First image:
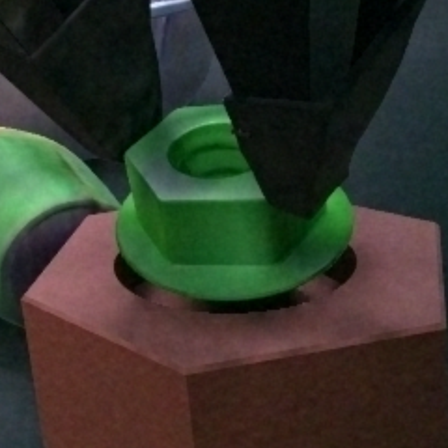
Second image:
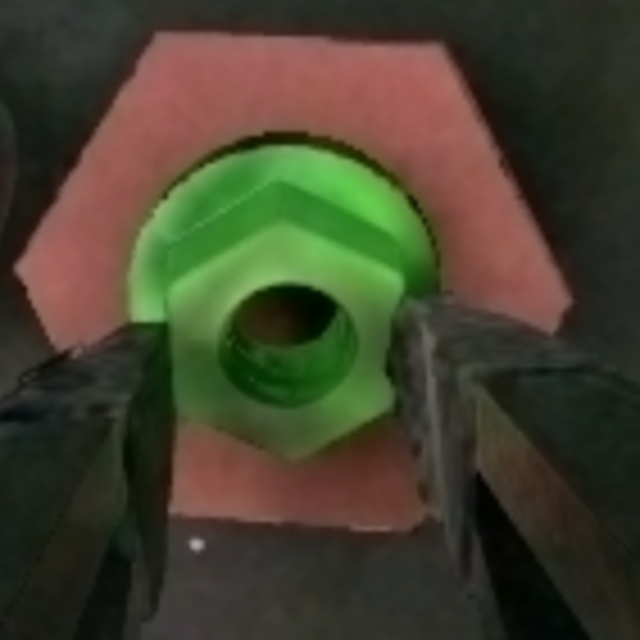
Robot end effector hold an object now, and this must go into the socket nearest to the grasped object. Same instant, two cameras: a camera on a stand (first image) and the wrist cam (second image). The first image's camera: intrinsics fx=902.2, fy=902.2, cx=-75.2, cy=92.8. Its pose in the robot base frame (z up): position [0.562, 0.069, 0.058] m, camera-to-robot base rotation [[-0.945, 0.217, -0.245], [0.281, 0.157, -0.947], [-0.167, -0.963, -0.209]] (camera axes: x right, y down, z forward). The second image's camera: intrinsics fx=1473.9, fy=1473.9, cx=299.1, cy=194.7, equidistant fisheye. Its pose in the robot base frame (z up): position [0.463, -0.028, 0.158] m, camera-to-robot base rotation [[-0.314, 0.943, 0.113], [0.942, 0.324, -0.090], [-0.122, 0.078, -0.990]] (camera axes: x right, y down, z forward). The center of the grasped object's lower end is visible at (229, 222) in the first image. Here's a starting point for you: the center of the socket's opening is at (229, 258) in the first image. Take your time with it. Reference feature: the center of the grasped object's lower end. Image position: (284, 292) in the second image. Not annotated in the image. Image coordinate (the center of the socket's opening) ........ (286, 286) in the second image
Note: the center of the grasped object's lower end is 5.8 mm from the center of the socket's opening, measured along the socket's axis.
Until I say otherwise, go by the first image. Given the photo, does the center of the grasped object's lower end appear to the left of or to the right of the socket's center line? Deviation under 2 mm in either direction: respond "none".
none
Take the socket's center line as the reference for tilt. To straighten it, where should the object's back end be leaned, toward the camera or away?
It should be leaned away from the camera.
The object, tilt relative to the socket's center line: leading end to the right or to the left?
right
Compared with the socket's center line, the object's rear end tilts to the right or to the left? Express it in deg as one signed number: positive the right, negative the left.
-2
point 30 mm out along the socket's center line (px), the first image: (209, 63)
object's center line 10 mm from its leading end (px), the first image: (220, 167)
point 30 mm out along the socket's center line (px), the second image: (243, 332)
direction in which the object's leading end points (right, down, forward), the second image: [-0.04, -0.33, 0.94]
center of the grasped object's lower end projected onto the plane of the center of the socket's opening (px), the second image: (291, 285)
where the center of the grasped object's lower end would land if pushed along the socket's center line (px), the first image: (233, 259)
